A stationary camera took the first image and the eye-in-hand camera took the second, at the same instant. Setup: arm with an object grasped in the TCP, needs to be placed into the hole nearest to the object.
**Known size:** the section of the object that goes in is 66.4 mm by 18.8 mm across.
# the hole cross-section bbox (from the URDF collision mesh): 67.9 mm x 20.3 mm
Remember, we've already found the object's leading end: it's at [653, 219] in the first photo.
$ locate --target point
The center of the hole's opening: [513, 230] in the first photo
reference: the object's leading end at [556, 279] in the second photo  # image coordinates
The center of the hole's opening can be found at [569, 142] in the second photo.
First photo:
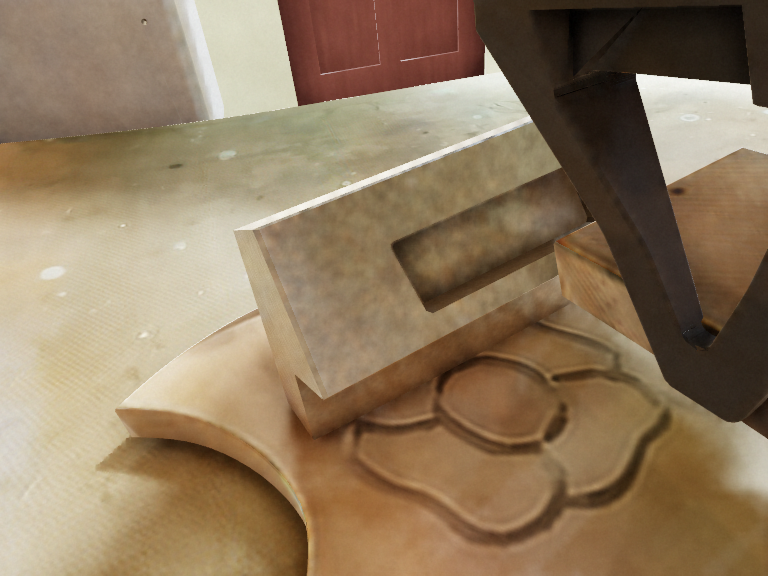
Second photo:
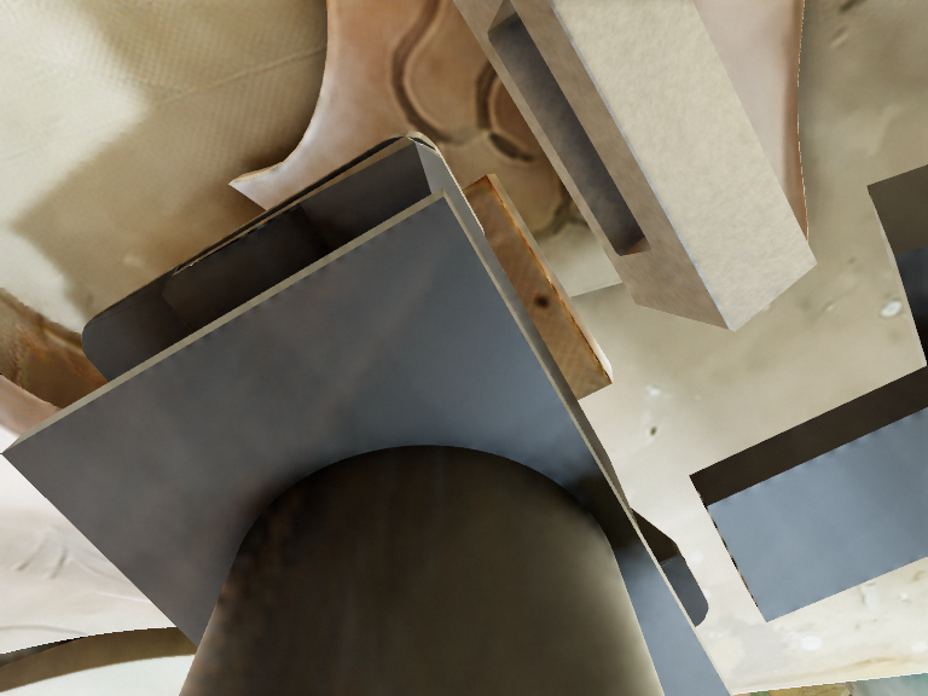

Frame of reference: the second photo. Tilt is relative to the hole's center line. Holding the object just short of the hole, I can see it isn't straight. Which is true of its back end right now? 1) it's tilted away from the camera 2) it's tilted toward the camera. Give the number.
1

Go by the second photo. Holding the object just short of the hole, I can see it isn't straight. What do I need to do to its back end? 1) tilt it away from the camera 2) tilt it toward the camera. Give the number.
2

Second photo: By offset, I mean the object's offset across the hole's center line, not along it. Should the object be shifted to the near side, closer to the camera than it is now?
Yes

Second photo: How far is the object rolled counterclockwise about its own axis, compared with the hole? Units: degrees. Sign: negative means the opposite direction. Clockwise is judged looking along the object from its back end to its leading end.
1.1

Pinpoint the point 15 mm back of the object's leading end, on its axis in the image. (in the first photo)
[709, 243]

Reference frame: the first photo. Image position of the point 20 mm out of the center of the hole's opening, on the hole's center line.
[568, 230]

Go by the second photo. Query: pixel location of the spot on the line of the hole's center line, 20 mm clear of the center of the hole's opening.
[504, 192]

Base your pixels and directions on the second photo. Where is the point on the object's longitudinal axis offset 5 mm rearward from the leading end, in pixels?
[539, 288]

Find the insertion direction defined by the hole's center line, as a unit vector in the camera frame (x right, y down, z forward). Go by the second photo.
[0.78, -0.61, 0.10]

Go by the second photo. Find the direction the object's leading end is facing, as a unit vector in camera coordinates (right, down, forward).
[0.84, -0.46, -0.29]

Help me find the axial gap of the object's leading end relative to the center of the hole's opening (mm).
18.5 mm

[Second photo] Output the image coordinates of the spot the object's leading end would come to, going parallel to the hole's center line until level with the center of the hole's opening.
[610, 236]

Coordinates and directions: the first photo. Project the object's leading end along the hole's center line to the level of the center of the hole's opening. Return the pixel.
[597, 220]
